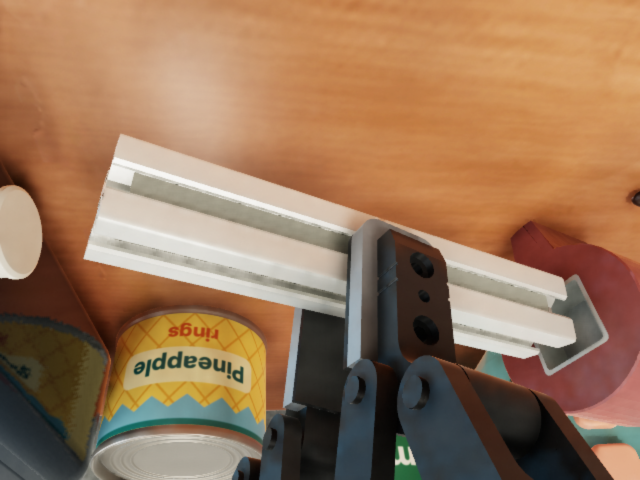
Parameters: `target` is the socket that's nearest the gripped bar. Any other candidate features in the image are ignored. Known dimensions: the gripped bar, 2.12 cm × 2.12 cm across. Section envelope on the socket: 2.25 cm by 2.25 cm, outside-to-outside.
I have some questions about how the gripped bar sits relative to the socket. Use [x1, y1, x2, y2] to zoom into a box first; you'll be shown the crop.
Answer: [400, 190, 640, 430]
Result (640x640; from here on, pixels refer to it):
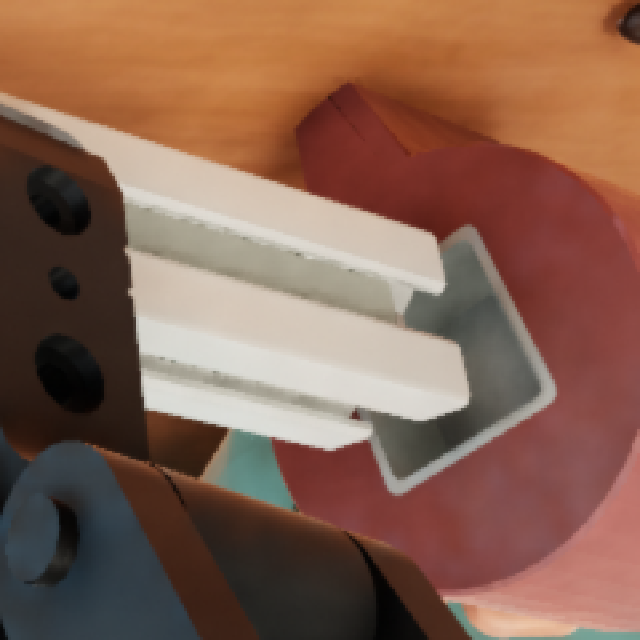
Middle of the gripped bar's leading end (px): [377, 342]
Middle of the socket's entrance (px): [431, 359]
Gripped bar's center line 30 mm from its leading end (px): [183, 289]
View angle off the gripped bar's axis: 42°
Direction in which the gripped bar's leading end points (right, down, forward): [0.88, 0.25, 0.41]
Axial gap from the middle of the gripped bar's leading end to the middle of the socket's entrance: 11.8 mm
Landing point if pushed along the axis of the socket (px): [445, 363]
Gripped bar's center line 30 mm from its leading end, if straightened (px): [183, 284]
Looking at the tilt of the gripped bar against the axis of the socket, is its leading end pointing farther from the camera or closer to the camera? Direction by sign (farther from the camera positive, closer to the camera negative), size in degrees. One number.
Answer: 1
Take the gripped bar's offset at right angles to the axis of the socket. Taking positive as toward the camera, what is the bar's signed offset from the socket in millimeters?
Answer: +2.1 mm
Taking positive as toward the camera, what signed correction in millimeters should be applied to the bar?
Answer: -2.1 mm
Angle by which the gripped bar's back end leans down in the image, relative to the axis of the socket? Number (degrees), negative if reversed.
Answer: 1
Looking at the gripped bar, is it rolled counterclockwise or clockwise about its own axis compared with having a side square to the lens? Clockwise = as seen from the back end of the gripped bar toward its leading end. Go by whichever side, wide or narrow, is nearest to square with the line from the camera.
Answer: Counterclockwise
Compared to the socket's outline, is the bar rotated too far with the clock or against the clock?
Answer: with
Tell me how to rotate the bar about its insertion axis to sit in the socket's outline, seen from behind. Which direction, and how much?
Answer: Counterclockwise, 14 degrees
